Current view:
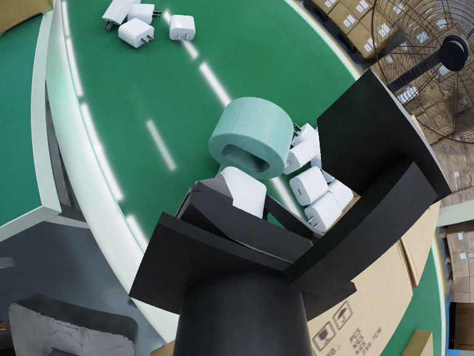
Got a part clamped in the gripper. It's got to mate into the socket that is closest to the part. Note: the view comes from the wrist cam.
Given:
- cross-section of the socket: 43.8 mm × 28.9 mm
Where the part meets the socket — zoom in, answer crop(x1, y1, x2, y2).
crop(190, 100, 310, 220)
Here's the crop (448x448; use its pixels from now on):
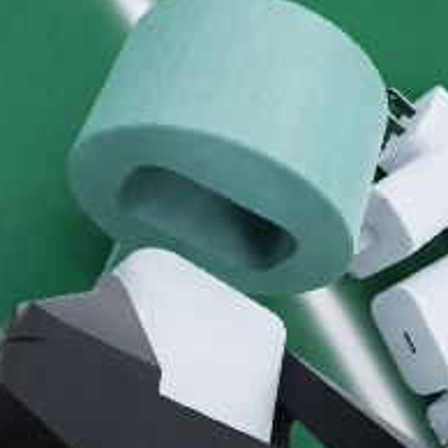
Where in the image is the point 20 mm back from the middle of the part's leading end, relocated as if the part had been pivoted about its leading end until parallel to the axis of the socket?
[165, 388]
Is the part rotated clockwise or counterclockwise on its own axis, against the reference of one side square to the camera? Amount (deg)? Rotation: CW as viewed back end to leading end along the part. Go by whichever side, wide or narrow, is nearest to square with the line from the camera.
clockwise, 26.1°
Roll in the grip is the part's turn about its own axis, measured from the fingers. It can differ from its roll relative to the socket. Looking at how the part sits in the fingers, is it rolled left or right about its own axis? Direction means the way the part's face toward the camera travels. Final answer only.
right
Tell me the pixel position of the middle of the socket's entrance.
[205, 222]
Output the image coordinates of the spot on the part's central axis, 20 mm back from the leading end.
[176, 381]
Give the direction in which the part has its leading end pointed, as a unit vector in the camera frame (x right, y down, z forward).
[0.20, -0.75, 0.63]
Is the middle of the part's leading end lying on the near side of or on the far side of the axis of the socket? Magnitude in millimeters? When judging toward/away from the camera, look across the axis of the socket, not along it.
far side, 2 mm
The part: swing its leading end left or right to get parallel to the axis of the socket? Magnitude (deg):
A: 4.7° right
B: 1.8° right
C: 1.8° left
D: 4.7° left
A
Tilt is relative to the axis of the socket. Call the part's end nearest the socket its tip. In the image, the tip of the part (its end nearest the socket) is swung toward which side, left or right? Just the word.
left
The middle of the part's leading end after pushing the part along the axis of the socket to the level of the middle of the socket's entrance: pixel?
[221, 231]
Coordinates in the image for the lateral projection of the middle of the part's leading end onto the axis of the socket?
[176, 300]
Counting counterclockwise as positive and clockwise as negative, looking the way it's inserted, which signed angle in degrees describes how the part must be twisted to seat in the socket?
7.2°
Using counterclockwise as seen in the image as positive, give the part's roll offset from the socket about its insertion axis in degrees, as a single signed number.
-7.2
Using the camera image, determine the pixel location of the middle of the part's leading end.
[193, 309]
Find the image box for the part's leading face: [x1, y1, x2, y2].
[101, 245, 284, 364]
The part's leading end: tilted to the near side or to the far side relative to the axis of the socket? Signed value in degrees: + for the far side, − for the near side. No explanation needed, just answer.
16.4
